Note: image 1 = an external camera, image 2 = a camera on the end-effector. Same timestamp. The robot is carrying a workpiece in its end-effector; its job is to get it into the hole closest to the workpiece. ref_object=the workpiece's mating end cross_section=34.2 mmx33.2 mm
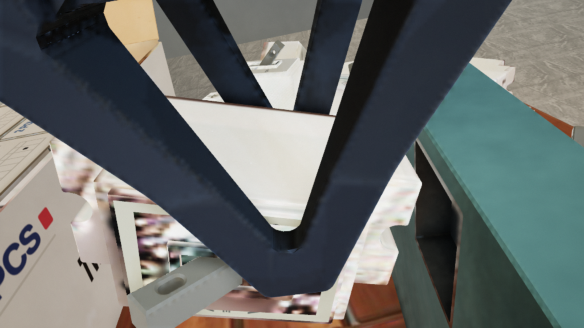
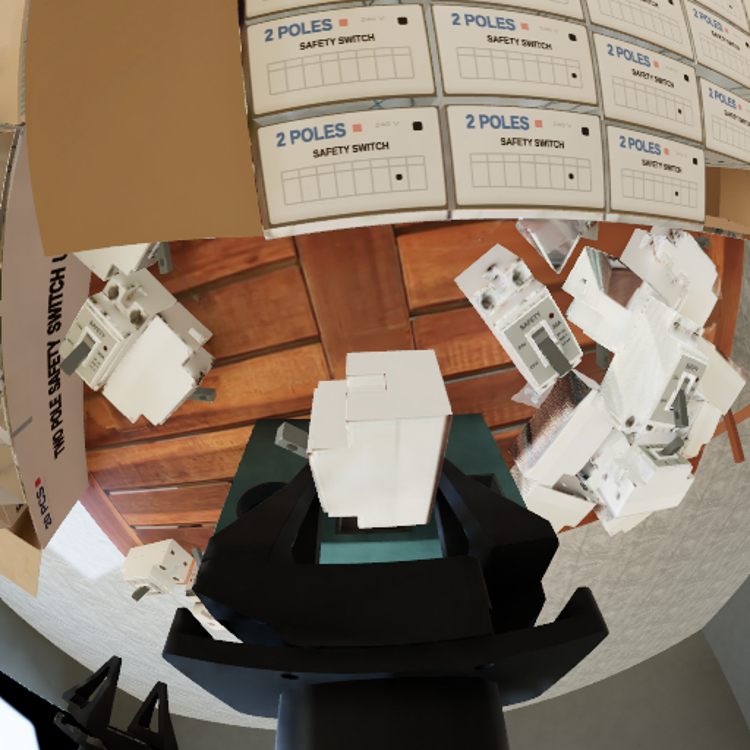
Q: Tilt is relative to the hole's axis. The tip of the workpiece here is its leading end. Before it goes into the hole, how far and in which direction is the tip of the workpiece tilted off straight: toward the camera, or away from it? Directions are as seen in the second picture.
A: 16° away from the camera
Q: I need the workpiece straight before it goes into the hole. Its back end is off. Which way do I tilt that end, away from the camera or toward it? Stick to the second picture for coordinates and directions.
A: Away from the camera.
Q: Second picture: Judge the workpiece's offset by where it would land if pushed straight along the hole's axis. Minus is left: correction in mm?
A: -9.7 mm
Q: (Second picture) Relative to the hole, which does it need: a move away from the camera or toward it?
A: away
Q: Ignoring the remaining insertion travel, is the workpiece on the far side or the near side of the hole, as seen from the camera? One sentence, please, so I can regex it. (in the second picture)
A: It is on the near side.
